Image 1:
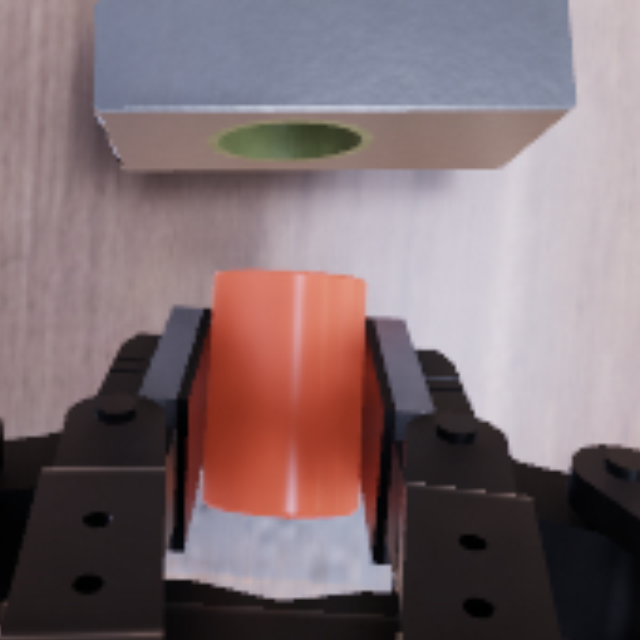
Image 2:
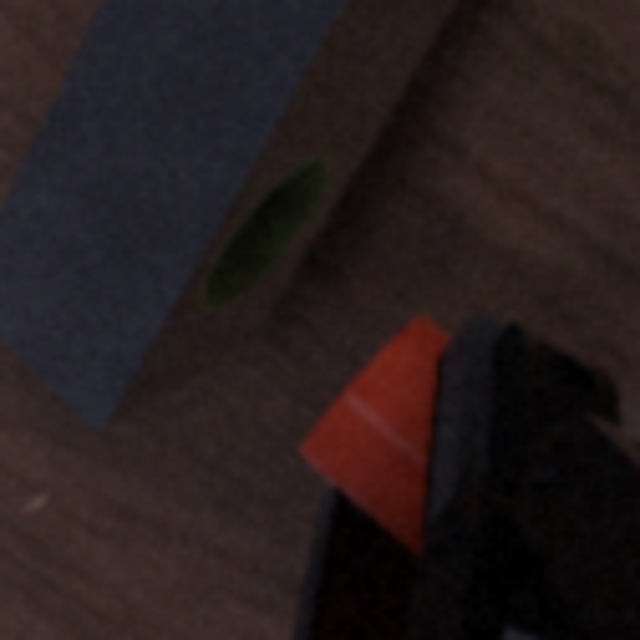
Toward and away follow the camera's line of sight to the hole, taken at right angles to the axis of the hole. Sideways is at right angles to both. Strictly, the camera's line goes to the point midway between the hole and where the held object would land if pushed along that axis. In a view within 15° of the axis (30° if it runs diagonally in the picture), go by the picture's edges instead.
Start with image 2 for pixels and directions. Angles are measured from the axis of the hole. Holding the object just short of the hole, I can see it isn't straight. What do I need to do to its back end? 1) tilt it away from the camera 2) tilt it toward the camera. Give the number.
2
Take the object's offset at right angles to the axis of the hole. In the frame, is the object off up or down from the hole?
down
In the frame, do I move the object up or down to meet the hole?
up
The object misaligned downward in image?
Yes
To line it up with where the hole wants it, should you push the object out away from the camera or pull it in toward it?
Push out
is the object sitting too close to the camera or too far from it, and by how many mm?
too close to the camera, 11.0 mm
